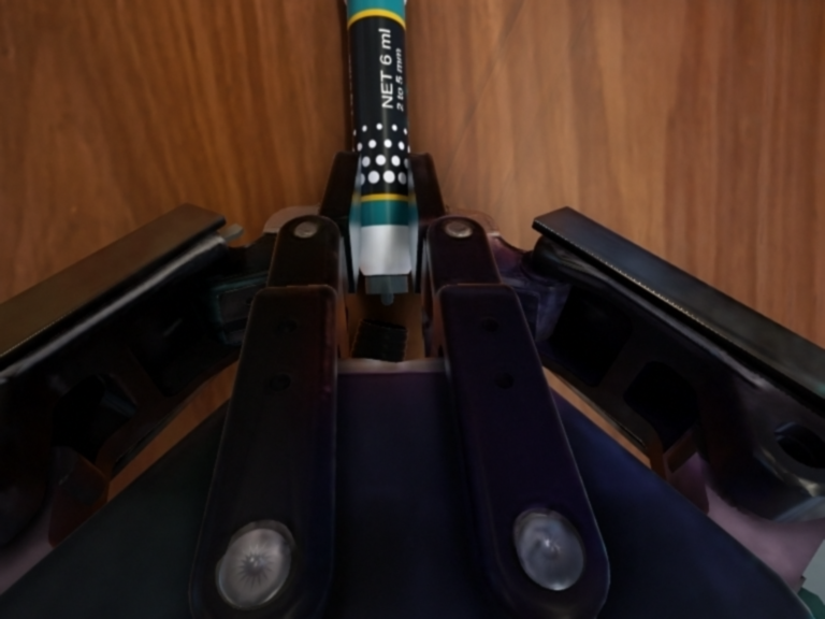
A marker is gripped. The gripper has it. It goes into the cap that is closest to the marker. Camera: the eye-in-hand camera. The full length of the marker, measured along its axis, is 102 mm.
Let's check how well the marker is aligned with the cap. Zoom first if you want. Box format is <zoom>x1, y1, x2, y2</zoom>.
<zoom>310, 140, 530, 360</zoom>
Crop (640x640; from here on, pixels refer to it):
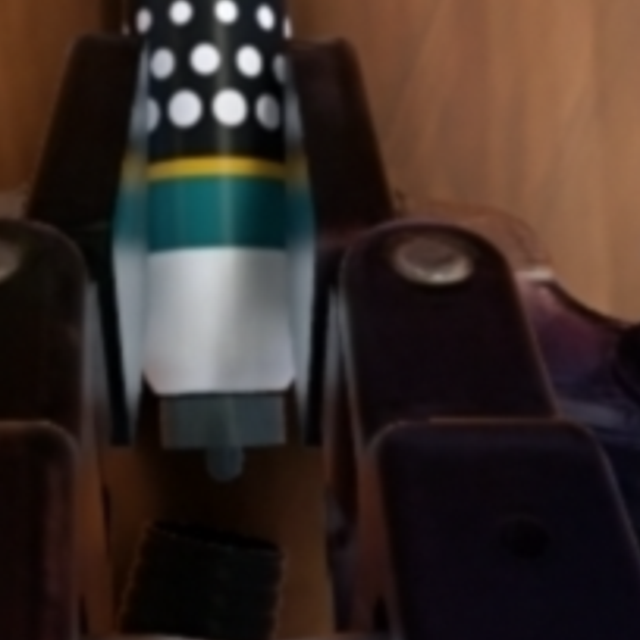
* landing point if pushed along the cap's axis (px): [213, 536]
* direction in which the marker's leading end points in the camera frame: [0.04, 1.00, 0.07]
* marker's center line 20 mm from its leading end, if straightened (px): [263, 291]
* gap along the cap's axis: 6.0 mm

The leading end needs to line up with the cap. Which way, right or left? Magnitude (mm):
0.2 mm right

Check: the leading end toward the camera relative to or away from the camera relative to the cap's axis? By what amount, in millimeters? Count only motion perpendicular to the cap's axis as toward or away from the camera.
Unclear from this view: somewhere between 10.0 mm toward and 2.0 mm away. A closer look or another angle would help.

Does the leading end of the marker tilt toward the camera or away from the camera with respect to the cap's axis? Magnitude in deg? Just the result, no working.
0.7 deg toward
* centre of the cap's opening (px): [216, 536]
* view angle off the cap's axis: 83.1 deg
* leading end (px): [225, 480]
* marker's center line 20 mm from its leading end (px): [217, 287]

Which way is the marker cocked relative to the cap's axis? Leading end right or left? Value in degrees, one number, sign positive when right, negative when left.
13.8
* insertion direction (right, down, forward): [-0.20, 0.98, 0.07]
